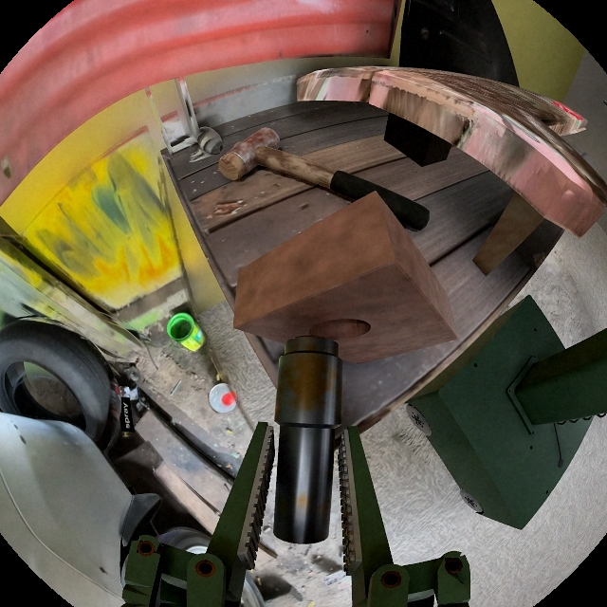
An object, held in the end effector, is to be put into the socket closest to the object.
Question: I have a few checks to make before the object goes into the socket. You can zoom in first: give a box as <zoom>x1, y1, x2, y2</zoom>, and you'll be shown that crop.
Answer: <zoom>80, 230, 440, 590</zoom>
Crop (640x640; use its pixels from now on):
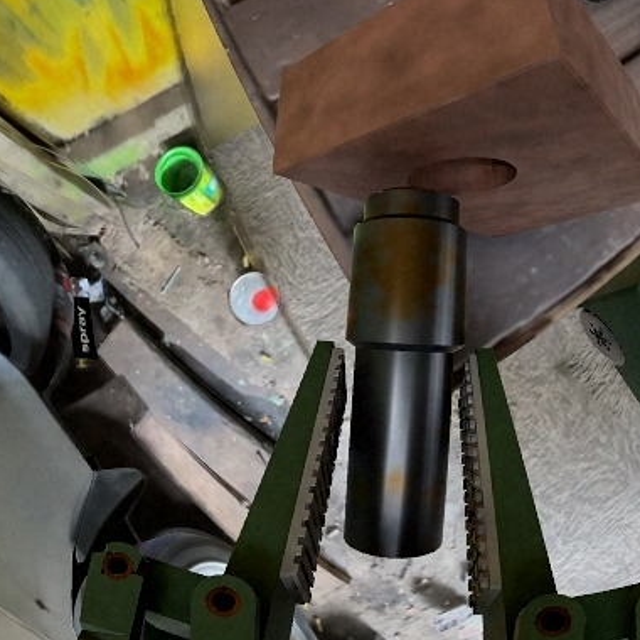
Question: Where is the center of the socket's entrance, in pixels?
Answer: (462, 178)
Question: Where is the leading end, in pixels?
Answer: (412, 198)
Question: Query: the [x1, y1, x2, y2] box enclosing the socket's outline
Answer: [407, 157, 517, 195]
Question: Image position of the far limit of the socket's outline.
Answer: (460, 195)
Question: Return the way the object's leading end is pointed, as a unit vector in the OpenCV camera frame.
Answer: [0.06, -0.90, 0.44]
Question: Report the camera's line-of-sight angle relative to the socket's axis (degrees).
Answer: 71
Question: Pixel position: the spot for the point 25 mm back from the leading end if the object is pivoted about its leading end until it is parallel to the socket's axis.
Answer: (415, 279)
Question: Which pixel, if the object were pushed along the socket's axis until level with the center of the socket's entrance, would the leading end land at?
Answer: (411, 170)
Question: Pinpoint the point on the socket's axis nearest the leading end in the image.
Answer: (464, 204)
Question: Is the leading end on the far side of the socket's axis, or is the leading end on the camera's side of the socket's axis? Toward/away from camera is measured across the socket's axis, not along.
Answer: Camera's side
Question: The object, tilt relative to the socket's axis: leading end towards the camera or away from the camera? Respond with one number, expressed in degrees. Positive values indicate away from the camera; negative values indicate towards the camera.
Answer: 1
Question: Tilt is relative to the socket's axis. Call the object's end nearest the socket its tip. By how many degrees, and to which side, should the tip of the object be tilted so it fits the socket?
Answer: 5° to the left
